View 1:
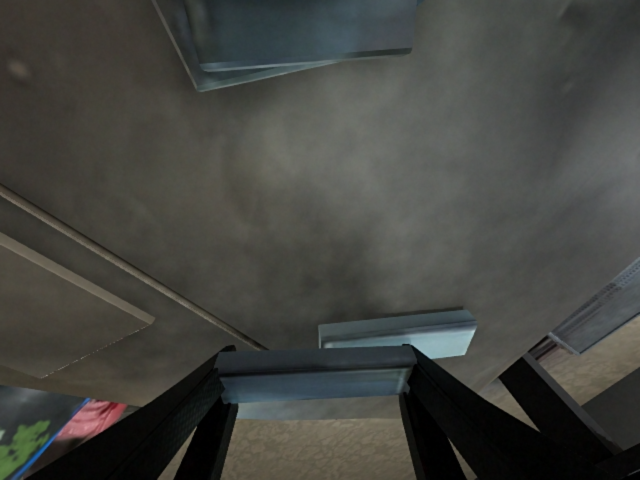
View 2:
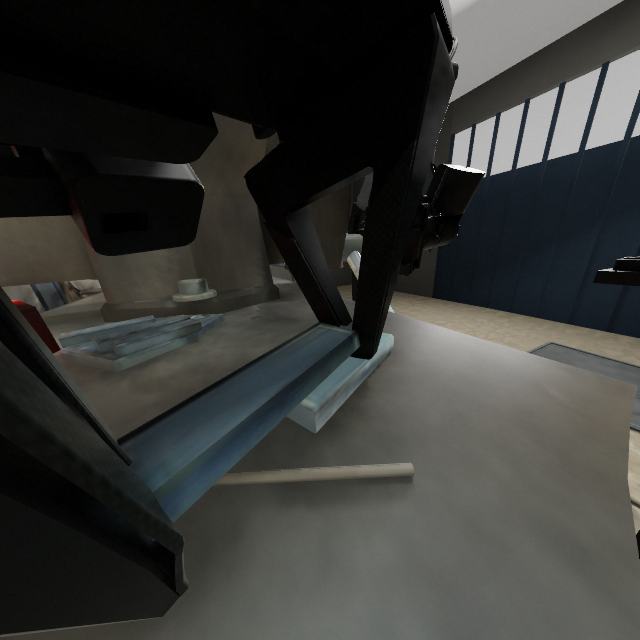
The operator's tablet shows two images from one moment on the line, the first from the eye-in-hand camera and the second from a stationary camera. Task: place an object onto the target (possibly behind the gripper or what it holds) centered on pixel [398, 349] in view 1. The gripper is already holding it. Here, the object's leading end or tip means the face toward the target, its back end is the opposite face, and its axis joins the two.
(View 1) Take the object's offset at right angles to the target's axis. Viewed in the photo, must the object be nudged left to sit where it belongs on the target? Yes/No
No

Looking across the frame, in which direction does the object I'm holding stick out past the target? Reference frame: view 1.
To the left.

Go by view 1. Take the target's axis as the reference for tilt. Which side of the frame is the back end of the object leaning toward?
Left

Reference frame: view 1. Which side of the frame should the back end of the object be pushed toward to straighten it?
Right

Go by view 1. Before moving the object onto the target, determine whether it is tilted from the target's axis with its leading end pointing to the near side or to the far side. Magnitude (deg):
Far side, 2°

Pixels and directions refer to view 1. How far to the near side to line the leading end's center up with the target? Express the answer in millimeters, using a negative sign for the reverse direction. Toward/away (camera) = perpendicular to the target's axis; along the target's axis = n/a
-9.2

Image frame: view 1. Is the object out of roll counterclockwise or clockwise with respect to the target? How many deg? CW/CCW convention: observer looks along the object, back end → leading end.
Clockwise, 1°

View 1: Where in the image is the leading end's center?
(316, 365)

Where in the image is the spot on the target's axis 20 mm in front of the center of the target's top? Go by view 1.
(424, 405)

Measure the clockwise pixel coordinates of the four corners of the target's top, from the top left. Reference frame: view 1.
(320, 340), (479, 321), (464, 356), (320, 375)

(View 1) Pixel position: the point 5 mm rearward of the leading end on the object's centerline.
(317, 379)

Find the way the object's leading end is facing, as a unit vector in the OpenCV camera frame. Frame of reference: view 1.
[-0.05, -0.48, 0.87]

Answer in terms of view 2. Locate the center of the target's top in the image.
(342, 355)

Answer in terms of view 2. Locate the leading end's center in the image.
(276, 389)

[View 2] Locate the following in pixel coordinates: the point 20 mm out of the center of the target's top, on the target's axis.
(341, 304)

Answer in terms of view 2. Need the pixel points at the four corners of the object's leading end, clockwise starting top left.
(121, 467), (319, 335), (361, 346), (150, 544)

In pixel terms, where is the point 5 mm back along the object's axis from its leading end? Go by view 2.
(273, 373)

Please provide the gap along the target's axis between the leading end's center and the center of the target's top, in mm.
3.6 mm

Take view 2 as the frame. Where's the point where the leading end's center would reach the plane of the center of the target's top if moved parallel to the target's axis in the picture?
(278, 400)

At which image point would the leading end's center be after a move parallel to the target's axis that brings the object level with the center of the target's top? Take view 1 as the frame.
(315, 356)
